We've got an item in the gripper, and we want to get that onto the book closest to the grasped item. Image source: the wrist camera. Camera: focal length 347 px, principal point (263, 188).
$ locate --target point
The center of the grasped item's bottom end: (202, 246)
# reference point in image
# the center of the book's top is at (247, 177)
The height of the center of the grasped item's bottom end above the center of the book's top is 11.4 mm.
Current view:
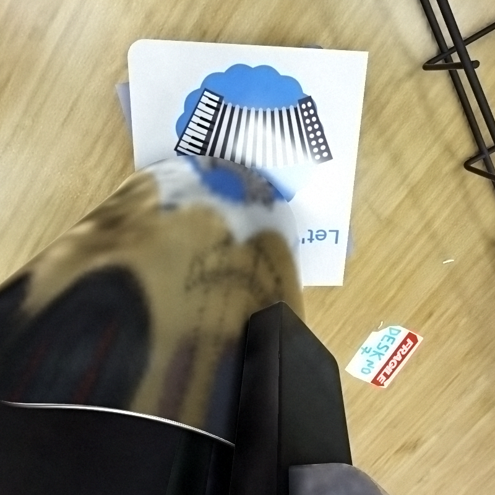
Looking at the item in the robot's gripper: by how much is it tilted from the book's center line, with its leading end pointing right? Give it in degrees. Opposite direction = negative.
+5
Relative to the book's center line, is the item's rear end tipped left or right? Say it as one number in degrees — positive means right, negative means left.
-5
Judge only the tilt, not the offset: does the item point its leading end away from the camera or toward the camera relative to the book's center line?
Toward
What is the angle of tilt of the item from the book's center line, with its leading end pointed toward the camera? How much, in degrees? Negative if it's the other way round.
+10
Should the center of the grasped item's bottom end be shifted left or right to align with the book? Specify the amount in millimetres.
14.9 mm right
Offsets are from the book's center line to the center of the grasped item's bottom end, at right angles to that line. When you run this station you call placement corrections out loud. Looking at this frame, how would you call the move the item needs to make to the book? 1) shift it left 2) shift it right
2
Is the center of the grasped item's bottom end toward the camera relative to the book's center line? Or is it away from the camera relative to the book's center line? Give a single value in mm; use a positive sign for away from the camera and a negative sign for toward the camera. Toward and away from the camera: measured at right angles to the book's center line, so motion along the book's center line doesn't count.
+26.6
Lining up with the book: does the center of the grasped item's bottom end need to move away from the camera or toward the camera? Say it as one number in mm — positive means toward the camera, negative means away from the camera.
+26.6
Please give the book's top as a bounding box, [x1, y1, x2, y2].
[125, 37, 370, 287]
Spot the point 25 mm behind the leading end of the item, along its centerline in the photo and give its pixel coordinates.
(187, 289)
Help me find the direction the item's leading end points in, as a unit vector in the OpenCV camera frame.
[0.04, -0.42, 0.91]
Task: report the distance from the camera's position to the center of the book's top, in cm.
14.1 cm
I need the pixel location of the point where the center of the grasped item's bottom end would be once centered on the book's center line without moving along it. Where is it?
(248, 184)
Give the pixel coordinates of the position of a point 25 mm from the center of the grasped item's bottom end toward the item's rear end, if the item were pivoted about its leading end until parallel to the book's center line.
(195, 279)
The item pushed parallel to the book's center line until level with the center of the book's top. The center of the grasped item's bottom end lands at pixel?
(205, 234)
